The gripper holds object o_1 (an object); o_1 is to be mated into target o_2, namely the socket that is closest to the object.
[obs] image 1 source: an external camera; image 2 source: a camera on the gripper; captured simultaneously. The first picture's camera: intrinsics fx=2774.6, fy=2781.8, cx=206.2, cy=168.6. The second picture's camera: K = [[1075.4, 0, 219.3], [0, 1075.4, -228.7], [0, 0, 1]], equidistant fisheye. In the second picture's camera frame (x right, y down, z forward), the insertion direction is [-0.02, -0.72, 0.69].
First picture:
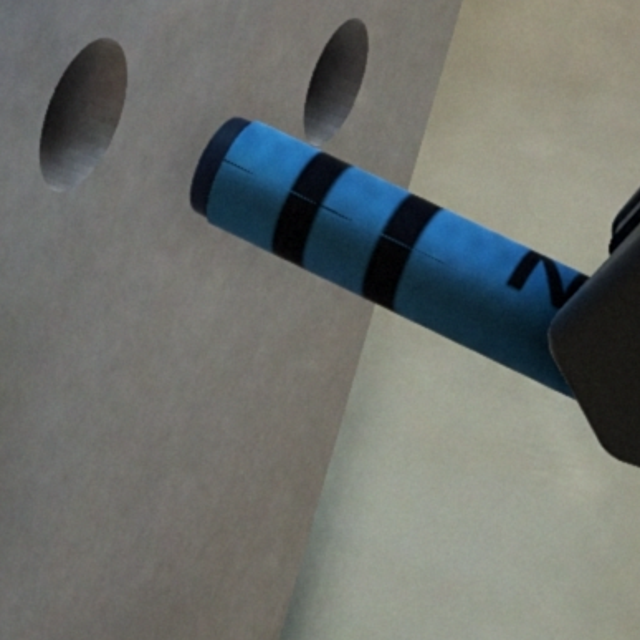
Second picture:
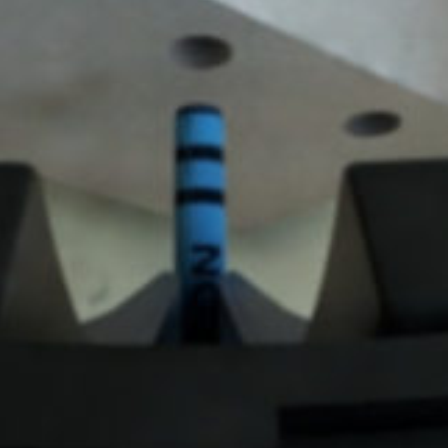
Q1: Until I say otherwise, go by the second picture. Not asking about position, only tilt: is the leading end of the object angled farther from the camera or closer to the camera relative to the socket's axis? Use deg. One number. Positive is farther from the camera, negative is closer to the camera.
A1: -8.0

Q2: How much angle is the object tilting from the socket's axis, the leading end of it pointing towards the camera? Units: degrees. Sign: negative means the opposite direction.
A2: 8.0

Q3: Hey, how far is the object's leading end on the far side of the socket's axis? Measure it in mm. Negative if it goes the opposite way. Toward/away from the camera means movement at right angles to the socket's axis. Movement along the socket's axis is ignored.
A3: -0.3
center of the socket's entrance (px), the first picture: (84, 114)
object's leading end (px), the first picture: (212, 162)
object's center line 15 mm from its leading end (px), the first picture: (402, 252)
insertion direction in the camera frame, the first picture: [-0.86, -0.32, 0.40]
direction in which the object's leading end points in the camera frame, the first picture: [-0.86, -0.41, 0.29]
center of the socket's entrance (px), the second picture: (198, 53)
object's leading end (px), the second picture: (198, 110)
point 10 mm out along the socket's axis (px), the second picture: (199, 106)
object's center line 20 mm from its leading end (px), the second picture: (199, 230)
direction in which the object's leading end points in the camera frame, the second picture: [-0.01, -0.81, 0.59]
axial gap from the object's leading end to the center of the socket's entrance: 10.8 mm
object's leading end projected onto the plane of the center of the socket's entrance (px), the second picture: (198, 52)
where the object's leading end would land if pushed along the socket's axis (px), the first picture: (82, 113)

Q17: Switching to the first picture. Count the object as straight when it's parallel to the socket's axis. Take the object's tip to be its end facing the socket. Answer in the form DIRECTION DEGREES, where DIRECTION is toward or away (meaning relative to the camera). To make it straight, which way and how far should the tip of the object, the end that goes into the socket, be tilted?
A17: away 6.6
